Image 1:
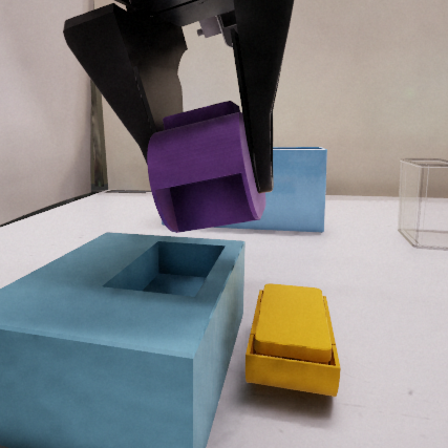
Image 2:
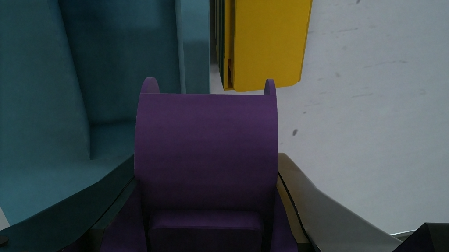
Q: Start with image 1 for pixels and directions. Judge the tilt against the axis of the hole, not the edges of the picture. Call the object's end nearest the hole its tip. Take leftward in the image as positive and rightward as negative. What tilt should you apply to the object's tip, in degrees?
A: 12°

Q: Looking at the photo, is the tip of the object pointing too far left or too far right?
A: It's pointing too far right.

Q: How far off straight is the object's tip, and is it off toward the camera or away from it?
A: 4°, toward the camera

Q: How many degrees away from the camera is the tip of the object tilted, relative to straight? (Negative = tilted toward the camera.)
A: -4°

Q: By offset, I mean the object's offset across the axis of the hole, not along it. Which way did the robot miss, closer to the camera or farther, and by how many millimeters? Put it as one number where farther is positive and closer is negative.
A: -10.3 mm

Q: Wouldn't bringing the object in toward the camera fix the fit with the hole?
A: No

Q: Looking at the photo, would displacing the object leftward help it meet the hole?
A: Yes

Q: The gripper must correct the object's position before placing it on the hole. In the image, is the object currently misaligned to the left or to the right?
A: To the right

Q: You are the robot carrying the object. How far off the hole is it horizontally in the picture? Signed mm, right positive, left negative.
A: +21.3 mm
